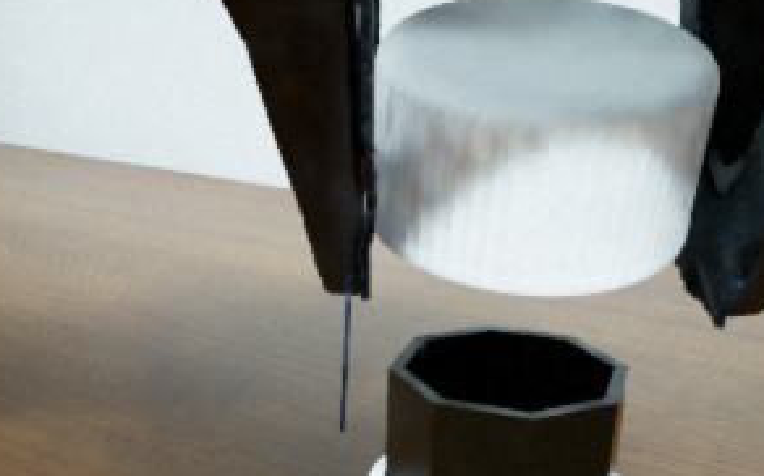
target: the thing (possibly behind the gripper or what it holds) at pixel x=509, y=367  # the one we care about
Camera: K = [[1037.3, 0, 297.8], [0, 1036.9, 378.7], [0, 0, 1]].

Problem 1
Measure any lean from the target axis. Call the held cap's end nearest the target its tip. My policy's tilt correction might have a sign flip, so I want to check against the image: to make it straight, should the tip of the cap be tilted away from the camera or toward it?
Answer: The tip should be tilted toward the camera.

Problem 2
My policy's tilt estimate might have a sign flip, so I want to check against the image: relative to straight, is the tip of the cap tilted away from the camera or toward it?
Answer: The tip is tilted away from the camera.

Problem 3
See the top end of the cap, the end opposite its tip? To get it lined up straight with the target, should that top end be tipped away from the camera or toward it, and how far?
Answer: Away from the camera, 14.2 degrees.

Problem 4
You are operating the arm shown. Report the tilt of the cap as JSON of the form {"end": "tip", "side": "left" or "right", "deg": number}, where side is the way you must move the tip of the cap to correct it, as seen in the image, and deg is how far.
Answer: {"end": "tip", "side": "right", "deg": 2.9}

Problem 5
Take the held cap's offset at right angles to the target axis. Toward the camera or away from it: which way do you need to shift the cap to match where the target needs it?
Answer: Away
